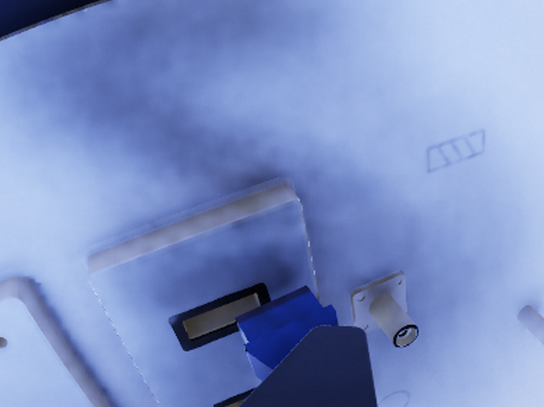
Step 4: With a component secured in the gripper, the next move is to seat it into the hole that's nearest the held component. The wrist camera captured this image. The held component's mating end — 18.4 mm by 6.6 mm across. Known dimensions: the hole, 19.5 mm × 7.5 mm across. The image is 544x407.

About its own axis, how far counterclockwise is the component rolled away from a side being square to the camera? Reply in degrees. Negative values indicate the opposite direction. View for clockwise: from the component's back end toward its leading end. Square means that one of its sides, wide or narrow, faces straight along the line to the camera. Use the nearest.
-12
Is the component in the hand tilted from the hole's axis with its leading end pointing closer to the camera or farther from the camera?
closer
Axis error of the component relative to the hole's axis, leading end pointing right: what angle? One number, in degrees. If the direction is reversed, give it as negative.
-3
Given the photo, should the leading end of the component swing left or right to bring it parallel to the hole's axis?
right
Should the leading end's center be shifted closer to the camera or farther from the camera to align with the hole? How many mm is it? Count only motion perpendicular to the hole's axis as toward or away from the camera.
farther, 0.4 mm
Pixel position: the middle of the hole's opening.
(223, 317)
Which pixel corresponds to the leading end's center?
(273, 310)
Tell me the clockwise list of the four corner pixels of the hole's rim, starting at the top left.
(181, 321), (257, 291), (263, 313), (190, 342)
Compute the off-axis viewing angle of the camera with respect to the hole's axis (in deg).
43°
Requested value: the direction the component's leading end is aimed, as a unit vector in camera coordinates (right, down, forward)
[-0.45, -0.55, 0.70]
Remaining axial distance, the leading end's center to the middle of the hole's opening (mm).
5.7 mm
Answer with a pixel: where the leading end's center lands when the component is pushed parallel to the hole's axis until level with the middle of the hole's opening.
(265, 296)
